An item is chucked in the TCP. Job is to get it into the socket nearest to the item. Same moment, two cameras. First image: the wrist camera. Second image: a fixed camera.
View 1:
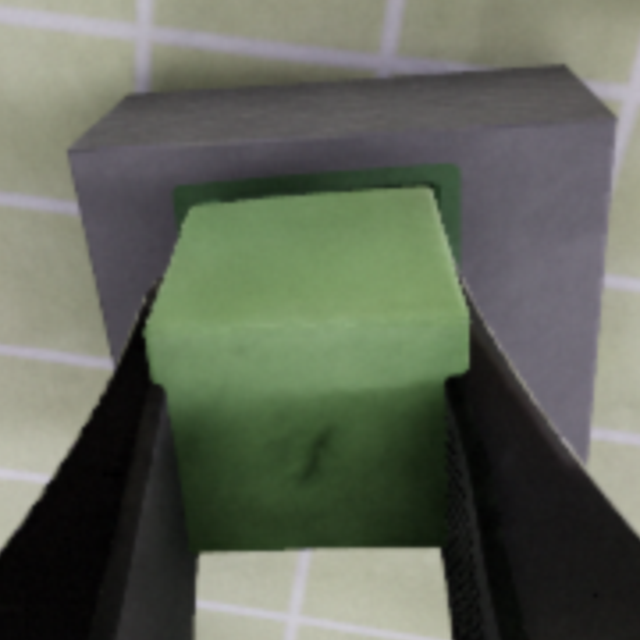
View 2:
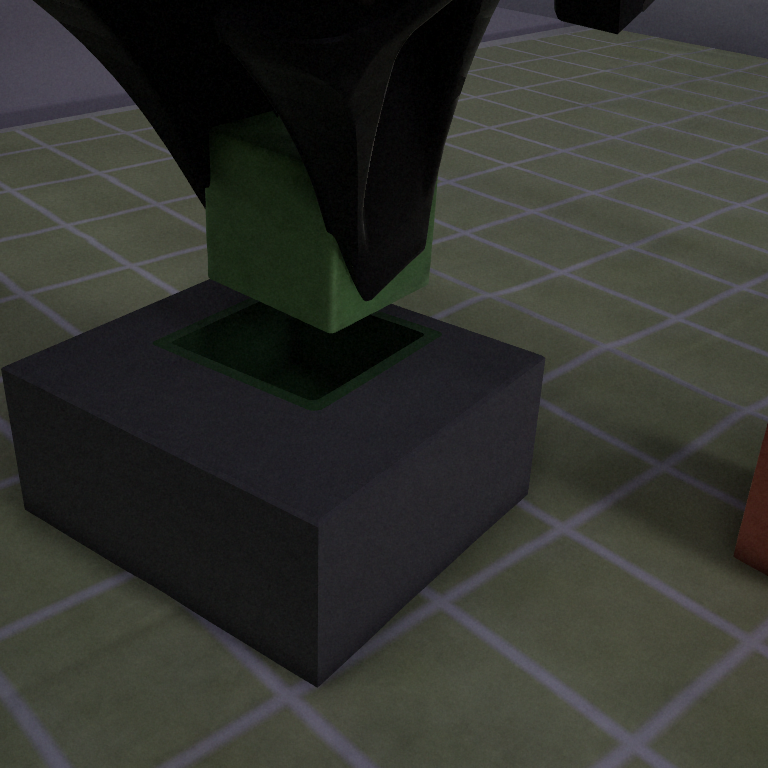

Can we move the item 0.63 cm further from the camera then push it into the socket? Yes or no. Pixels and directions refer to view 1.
No. Swing the item's rear end 4° to the left, pivoting on its leading end. Then make that move, and slide it straight in.

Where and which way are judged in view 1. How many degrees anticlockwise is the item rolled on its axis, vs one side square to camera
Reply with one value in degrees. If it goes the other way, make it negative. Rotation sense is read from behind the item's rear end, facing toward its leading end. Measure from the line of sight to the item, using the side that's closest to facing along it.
3

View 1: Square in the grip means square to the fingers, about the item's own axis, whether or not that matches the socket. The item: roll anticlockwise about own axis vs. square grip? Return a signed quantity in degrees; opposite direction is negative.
-1
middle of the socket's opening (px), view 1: [320, 299]
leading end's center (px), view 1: [314, 300]
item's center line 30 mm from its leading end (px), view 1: [313, 420]
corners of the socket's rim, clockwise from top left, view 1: [186, 195], [440, 182], [443, 395], [218, 399]
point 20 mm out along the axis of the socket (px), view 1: [312, 364]
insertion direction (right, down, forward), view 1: [0.09, -0.43, 0.90]
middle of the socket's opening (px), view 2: [300, 338]
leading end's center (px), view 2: [320, 280]
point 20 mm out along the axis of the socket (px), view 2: [300, 254]
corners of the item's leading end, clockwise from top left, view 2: [205, 276], [311, 234], [430, 283], [329, 335]
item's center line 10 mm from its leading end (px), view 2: [322, 238]
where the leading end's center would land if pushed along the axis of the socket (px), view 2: [319, 328]
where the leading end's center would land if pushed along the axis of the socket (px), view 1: [319, 265]
